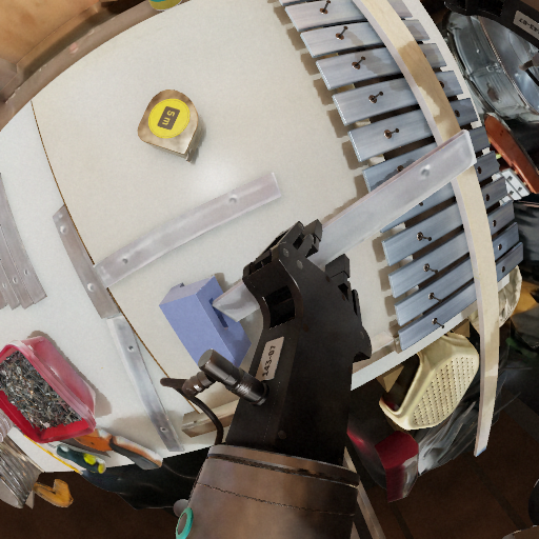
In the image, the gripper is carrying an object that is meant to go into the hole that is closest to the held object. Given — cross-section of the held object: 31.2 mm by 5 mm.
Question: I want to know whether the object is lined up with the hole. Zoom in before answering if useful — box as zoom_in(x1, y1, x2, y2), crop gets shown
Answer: zoom_in(180, 250, 290, 360)
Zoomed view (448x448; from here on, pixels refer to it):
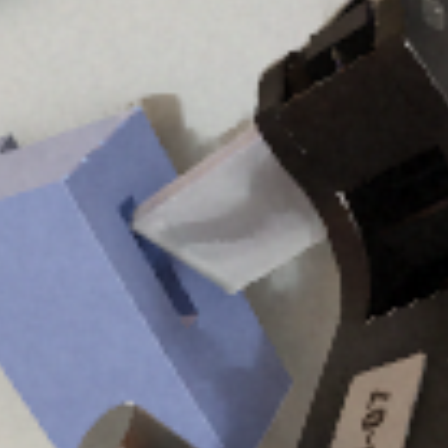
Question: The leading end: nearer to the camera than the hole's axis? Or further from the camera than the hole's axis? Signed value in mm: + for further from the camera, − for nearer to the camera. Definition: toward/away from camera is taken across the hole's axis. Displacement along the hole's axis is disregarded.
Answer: 3.8
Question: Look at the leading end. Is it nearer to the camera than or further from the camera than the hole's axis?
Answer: further
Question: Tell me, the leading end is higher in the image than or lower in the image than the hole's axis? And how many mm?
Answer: higher, 0.5 mm
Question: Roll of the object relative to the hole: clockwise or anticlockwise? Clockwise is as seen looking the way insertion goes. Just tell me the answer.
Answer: anticlockwise
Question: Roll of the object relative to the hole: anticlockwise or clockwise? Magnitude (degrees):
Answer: anticlockwise, 25 degrees
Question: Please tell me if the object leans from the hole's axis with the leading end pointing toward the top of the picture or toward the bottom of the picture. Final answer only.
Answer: down
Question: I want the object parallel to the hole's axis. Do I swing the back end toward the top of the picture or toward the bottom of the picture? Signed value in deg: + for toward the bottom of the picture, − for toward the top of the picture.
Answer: 15
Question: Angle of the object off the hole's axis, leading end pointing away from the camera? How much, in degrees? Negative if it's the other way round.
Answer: 2
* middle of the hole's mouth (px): (159, 263)
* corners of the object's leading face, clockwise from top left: (129, 213), (232, 277), (232, 294), (127, 231)
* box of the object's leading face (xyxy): [127, 213, 232, 294]
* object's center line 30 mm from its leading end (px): (279, 192)
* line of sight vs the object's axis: 53 degrees
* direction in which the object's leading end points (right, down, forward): [-0.75, 0.51, 0.41]
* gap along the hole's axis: 3.8 mm
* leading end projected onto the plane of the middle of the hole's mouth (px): (168, 258)
